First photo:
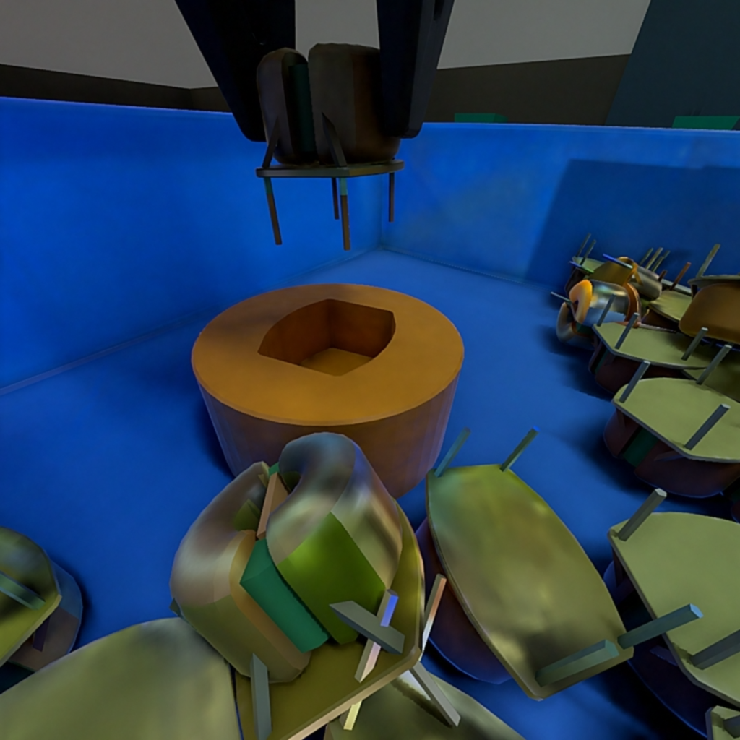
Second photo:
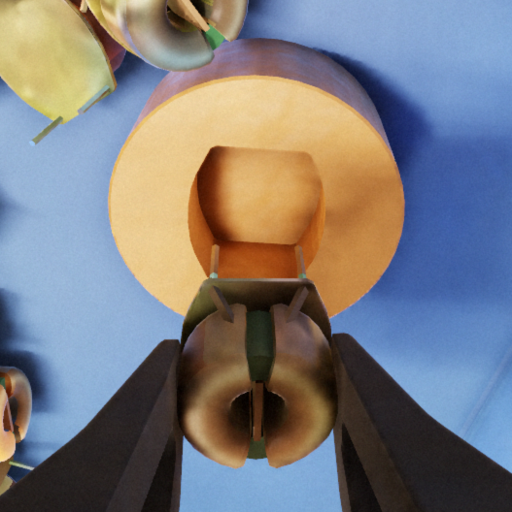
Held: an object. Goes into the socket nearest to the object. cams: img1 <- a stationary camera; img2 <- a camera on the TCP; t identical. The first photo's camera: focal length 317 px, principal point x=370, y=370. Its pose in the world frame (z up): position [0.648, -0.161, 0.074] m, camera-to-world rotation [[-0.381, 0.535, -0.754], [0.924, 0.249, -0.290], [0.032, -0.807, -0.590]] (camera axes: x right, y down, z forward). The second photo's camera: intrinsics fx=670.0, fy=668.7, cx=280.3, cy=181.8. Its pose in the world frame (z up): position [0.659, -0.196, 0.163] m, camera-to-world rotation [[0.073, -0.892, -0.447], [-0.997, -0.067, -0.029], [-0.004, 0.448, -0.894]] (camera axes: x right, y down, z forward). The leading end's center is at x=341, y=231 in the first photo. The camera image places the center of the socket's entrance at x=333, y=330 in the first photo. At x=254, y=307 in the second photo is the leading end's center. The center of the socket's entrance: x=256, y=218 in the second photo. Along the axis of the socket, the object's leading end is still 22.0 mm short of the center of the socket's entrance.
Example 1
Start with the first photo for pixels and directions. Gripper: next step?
Tilt the object's tail end 3 deg right, pivoting on its leading end. Shift the object 3 mm left and 7 mm toward the camera. Then slide it straight in.

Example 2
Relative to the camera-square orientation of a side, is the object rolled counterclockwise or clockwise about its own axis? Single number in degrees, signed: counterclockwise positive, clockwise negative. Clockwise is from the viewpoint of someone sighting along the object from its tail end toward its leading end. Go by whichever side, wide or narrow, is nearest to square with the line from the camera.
-26

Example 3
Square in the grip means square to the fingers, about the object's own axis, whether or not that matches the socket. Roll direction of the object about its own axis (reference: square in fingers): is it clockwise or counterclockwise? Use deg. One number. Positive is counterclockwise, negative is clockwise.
-3
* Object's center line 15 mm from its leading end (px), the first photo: x=335, y=154
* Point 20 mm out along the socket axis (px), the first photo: x=329, y=249
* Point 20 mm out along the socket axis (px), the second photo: x=252, y=269
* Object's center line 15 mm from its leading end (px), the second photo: x=256, y=359
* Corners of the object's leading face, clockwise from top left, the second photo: x=211, y=244, x=301, y=244, x=293, y=364, x=211, y=365
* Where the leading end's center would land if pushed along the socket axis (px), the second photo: x=258, y=248
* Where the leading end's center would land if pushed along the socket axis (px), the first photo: x=343, y=317
